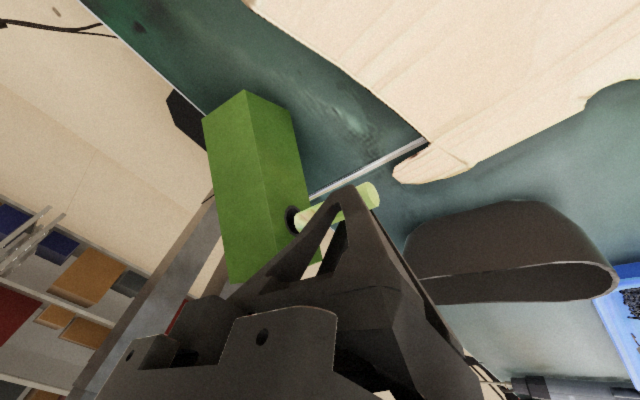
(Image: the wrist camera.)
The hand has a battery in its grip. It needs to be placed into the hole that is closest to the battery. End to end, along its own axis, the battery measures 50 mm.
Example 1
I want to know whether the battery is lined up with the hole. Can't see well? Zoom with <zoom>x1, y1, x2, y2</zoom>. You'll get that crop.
<zoom>240, 170, 340, 270</zoom>
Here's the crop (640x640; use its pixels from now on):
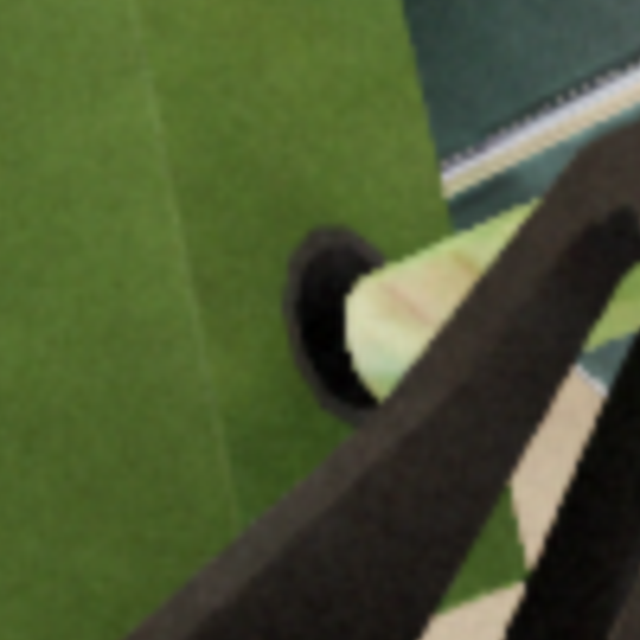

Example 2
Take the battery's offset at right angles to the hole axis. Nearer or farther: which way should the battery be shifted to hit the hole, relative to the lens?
Farther

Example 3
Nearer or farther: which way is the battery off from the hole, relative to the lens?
Nearer

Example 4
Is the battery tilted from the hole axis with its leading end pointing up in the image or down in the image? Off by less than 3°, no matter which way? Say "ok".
down

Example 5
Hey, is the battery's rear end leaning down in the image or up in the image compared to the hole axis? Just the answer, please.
up
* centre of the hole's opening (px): [352, 326]
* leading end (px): [385, 349]
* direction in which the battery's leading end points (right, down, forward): [-0.80, 0.37, 0.48]
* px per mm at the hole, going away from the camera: 6.0
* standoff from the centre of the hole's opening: 7.3 mm
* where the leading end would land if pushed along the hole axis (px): [326, 365]
